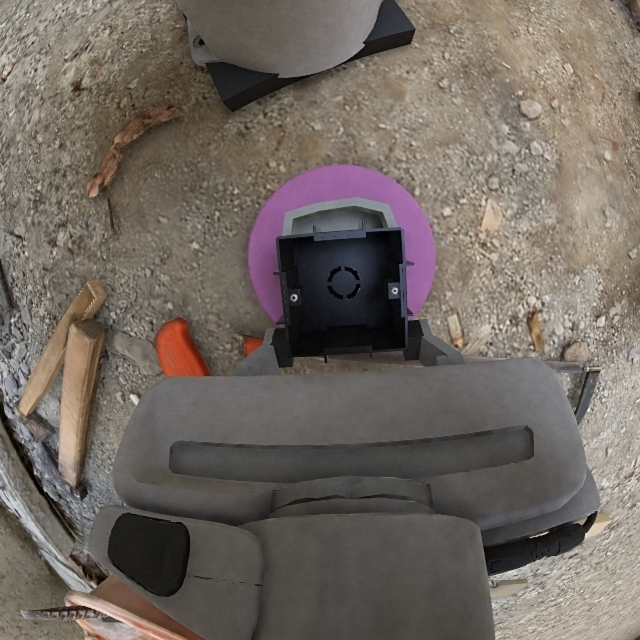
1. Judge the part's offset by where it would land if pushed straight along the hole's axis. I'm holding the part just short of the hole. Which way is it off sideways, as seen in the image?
Right.

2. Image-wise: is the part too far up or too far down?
Too far down
